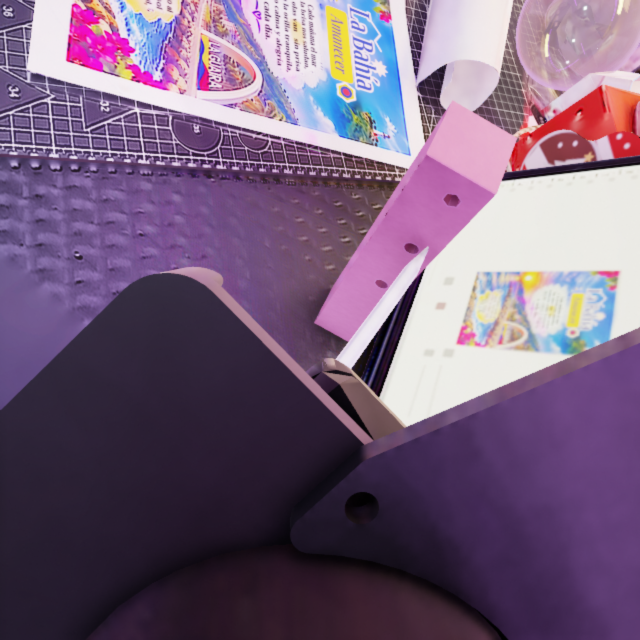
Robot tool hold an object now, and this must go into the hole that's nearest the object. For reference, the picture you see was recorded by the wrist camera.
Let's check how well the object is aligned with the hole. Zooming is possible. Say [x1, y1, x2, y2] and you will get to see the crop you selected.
[380, 210, 480, 310]
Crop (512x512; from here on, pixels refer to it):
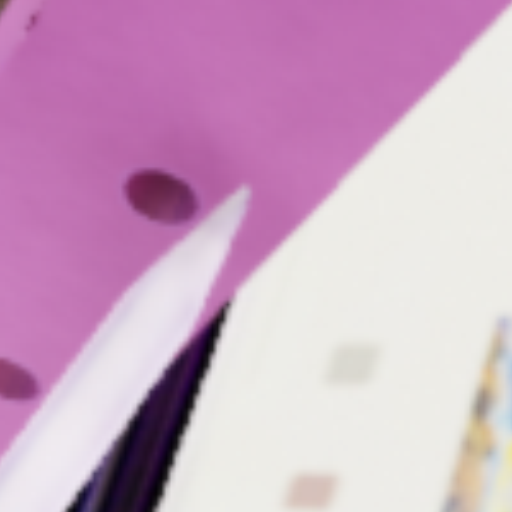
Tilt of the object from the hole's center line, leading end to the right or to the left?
right
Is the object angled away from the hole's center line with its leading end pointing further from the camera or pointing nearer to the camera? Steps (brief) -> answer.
Leading end at (246, 191)
30 mm back along its center line: (104, 387)
If it were straight, that would be at (133, 451)
The difference has a component of 38.5 px nearer to the camera
At about 6.79 px/mm, that's 38.5 / 6.79 = 5.7 mm
Its back end leans asin(5.7 / 30) = 11° that way, so its leading end points further from the camera
So: further
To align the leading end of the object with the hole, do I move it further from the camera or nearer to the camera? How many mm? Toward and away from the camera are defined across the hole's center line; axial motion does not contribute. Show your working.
Leading end at (246, 191), hole at (160, 197)
Gap along the axis ≈ 0.6 mm
Pushed straight in, it lands at (248, 186)
Its miss has a component of 42.7 px nearer to the camera
Scale that way ≈ 7.17 px/mm
Offset = 42.7 / 7.17 = 6.0 mm
So: 6.0 mm further
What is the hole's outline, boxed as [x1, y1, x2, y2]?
[124, 170, 198, 224]
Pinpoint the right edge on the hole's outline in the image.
(197, 212)
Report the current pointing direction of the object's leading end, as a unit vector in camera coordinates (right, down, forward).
[0.52, -0.62, 0.59]
